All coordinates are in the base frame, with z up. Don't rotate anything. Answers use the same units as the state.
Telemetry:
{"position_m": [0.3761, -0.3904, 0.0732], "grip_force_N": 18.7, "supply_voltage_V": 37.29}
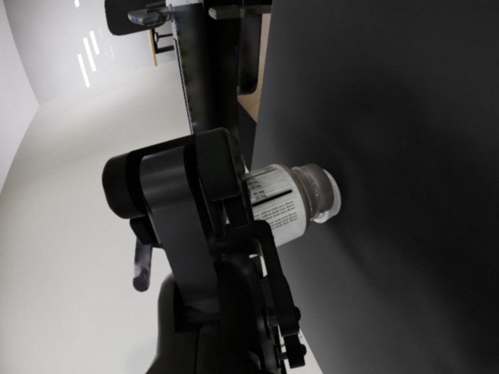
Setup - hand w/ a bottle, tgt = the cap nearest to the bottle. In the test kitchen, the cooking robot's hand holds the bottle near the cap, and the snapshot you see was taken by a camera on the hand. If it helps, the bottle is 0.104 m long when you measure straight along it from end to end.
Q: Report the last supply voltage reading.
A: 37.29 V
